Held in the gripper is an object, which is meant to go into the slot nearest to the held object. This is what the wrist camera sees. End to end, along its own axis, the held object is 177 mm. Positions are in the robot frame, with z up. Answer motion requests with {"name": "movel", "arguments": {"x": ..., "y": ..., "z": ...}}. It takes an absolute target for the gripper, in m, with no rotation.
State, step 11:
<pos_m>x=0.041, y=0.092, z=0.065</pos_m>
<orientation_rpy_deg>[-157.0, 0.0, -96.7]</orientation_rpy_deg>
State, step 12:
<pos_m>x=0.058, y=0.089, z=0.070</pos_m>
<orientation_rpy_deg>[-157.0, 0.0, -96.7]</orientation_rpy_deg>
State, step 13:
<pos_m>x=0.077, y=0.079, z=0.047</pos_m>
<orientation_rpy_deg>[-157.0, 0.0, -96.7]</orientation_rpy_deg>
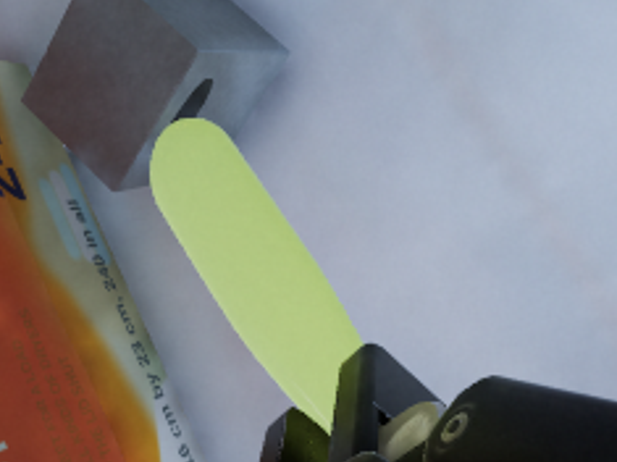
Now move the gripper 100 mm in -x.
{"name": "movel", "arguments": {"x": -0.023, "y": 0.079, "z": 0.047}}

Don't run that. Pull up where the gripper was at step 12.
x=0.058, y=0.089, z=0.070

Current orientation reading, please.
[-157.0, 0.0, -96.7]
